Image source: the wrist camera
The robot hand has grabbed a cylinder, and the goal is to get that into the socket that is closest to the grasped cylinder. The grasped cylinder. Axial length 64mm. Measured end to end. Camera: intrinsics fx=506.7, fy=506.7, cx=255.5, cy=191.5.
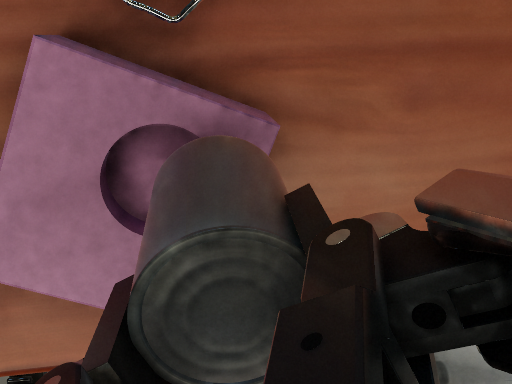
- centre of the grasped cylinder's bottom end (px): (219, 197)
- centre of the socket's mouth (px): (161, 183)
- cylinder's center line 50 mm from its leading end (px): (227, 283)
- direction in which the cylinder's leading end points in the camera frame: [-0.11, -0.39, 0.91]
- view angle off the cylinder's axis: 23.9°
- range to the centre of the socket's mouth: 18.9 cm
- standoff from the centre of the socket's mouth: 25 mm
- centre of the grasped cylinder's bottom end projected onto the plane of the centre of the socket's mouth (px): (214, 177)
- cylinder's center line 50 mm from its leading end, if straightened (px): (235, 263)

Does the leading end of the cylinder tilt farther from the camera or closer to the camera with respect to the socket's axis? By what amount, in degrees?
closer, 5.9°

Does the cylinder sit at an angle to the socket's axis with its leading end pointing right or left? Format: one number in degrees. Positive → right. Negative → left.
+2.3

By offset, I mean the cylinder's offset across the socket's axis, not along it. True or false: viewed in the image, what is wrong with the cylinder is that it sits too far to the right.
True
